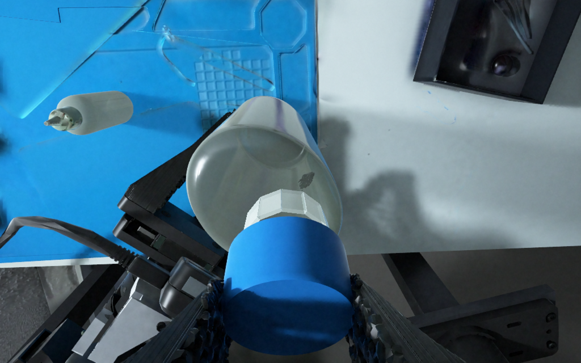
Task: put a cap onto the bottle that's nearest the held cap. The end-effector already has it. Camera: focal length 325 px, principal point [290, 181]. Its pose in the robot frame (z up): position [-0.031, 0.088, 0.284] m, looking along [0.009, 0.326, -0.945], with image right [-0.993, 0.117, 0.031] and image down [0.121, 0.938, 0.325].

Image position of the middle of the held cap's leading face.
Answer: [287, 260]
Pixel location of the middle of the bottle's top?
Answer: [287, 251]
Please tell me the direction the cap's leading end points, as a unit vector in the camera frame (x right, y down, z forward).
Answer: [-0.02, -0.58, 0.81]
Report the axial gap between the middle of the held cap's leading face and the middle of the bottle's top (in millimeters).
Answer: 6
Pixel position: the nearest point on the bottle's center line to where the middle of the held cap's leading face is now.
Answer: [287, 261]
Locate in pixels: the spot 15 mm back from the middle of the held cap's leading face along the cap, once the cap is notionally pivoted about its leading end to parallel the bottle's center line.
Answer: [288, 289]
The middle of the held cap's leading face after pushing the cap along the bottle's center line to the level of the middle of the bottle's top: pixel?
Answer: [286, 250]
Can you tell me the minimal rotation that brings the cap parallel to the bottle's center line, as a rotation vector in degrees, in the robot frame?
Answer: [16, -2, 0]
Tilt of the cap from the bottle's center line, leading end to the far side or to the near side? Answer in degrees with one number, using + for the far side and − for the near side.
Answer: -17
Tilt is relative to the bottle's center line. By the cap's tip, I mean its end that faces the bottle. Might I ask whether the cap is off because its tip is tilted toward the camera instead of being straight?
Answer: Yes
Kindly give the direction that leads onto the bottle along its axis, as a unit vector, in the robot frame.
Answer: [0.00, 0.00, -1.00]
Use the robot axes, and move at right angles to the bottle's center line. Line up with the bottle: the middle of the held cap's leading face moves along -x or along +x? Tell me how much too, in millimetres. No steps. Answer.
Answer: 0 mm
